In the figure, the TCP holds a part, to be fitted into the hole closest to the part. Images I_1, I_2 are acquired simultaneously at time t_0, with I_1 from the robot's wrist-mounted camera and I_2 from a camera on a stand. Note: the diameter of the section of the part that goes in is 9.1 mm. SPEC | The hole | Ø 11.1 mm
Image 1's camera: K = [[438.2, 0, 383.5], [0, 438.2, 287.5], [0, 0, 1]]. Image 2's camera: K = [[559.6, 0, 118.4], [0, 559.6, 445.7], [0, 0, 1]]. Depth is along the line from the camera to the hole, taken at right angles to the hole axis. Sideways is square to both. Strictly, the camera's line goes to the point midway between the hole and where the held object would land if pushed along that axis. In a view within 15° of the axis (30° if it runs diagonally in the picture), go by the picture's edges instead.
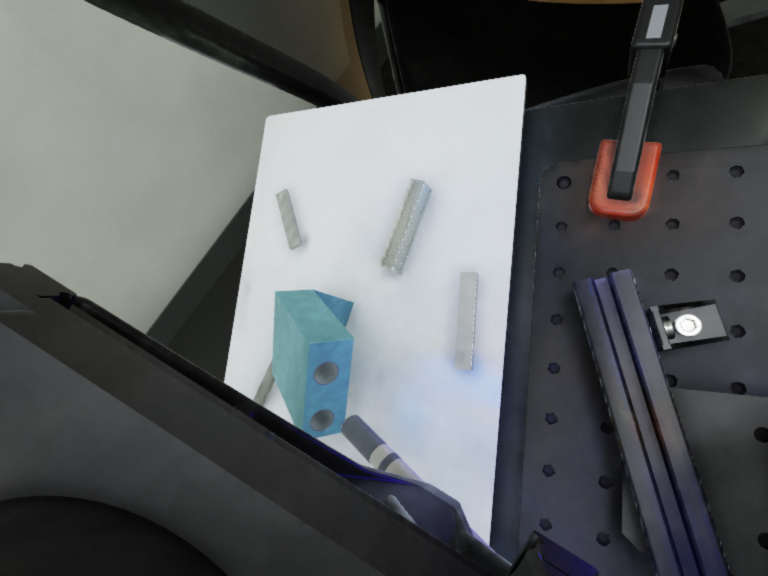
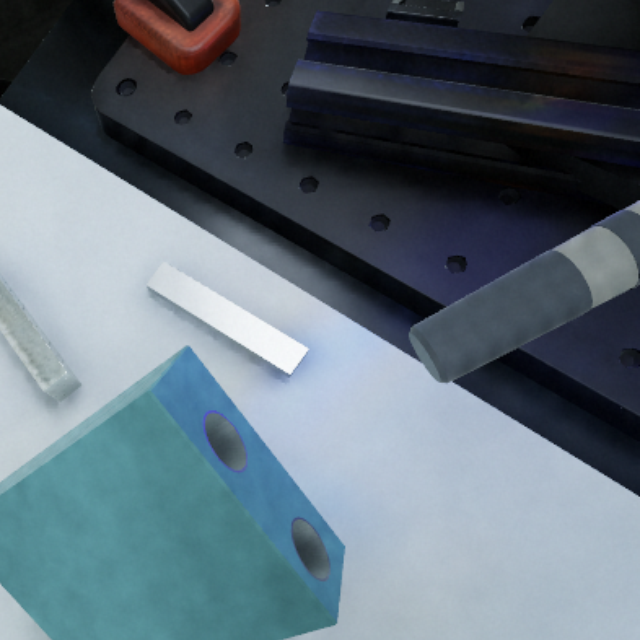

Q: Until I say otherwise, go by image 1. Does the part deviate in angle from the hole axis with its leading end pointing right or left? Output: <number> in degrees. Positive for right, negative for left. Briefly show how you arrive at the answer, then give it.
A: Leading end at (349, 423)
20 mm back along its center line: (382, 457)
If it were straight, that would be at (370, 458)
The difference has a component of 10.3 px right
At about 2.87 px/mm, that's 10.3 / 2.87 = 3.6 mm
Its rear end leans asin(3.6 / 20) = 10° that way, so its leading end points left
Answer: -10
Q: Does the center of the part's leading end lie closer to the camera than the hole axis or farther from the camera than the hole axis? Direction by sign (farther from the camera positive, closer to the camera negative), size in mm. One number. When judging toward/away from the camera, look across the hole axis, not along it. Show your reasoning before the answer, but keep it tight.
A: Image 1: leading end at (349, 423), hole at (326, 373)
Image 2: leading end at (424, 357), hole at (226, 441)
Let g be the gap along the axis, d the offset away from image 1's camera, and s the offset to the right in image 1
s ≈ -2.8 mm
In image 1 it looks 21.4 mm out along the axis: 0.61 g + 0.8 d + 0.01 s = 21.4
In image 2 it looks 28.9 mm out along the axis: 0.89 g + 0.33 d + 0.3 s = 28.9
Solving: g = 32.7 mm, d = 1.8 mm
Answer: 1.8
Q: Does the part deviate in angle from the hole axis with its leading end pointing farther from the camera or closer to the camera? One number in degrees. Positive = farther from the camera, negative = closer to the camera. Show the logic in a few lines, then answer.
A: Leading end at (349, 423)
20 mm back along its center line: (382, 457)
If it were straight, that would be at (370, 458)
The difference has a component of 8.2 px farther from the camera
At about 1.91 px/mm, that's 8.2 / 1.91 = 4.3 mm
Its rear end leans asin(4.3 / 20) = 12° that way, so its leading end points closer to the camera
Answer: -12
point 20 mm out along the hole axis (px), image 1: (342, 398)
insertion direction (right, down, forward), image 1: [-0.44, -0.35, 0.83]
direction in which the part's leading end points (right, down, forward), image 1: [-0.64, -0.41, 0.65]
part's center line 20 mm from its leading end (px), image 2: (583, 272)
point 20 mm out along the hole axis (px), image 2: (329, 382)
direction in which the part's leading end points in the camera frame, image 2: [-0.81, 0.48, 0.35]
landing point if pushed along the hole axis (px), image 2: (235, 458)
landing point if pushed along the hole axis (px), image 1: (322, 379)
